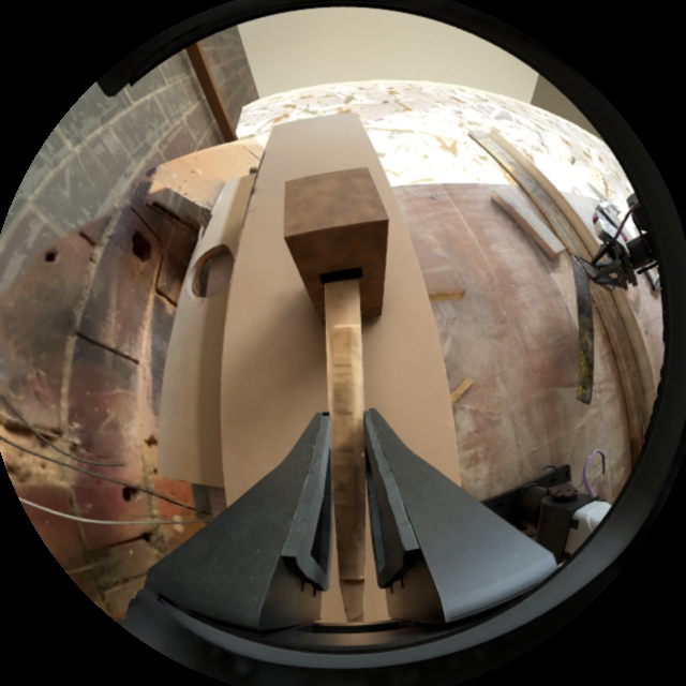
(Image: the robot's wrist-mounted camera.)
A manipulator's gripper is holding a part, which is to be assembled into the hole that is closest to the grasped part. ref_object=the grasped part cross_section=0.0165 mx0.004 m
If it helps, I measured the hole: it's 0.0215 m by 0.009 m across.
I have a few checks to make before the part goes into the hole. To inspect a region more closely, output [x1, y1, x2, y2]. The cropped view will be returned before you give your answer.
[280, 230, 460, 410]
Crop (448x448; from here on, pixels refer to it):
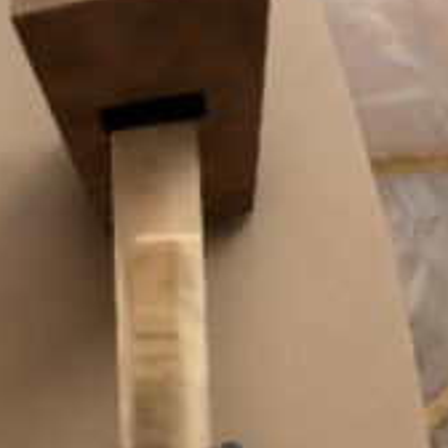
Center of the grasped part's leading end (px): (155, 127)
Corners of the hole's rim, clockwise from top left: (94, 109), (205, 90), (207, 116), (102, 134)
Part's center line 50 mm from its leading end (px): (169, 381)
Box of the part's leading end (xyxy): [114, 119, 196, 135]
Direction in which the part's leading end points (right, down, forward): [-0.05, -0.94, 0.33]
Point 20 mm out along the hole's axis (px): (167, 201)
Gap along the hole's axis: 2 mm
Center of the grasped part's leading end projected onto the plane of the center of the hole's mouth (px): (154, 118)
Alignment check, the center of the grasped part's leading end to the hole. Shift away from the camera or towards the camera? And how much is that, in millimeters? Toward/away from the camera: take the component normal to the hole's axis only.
Towards, 2 mm
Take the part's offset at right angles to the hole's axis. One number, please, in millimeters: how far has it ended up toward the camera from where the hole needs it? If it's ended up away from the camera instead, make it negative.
-2 mm
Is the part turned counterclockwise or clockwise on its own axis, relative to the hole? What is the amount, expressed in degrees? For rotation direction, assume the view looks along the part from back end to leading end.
Clockwise, 3.1°
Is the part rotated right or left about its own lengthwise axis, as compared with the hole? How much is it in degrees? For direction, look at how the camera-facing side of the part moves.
Right, 3.1°
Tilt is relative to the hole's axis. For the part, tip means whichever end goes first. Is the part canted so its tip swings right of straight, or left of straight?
Right
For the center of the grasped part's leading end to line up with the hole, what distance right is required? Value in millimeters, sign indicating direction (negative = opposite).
0
